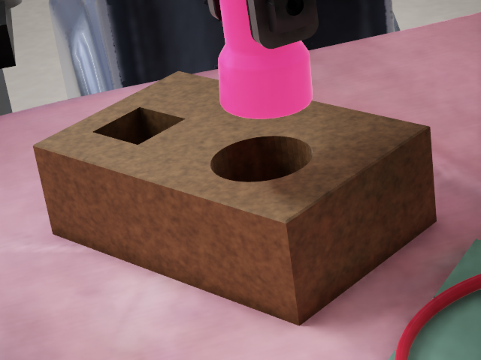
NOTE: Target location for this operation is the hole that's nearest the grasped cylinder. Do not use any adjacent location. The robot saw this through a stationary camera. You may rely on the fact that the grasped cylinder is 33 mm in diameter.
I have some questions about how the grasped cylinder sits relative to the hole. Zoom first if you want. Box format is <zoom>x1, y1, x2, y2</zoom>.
<zoom>140, 0, 420, 280</zoom>
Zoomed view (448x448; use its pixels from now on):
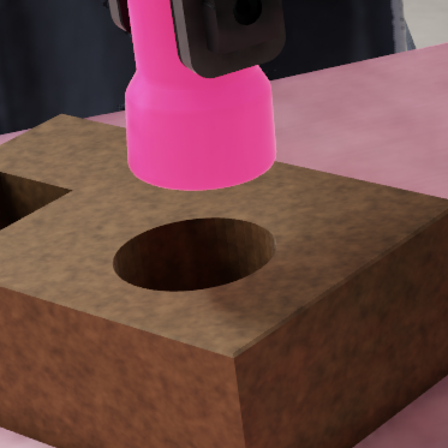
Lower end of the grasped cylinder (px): (202, 166)
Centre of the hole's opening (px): (194, 253)
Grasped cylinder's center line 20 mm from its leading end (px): (197, 80)
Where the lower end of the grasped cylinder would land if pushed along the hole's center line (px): (217, 278)
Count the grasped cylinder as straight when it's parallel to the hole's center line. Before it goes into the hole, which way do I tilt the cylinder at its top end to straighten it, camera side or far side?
Camera side
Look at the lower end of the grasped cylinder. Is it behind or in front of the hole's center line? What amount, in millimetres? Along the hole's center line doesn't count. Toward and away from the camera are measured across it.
In front, 14.9 mm
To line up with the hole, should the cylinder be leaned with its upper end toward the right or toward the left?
Its upper end should be leaned toward the left.
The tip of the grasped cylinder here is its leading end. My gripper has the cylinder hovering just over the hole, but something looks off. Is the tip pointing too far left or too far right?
Too far left.
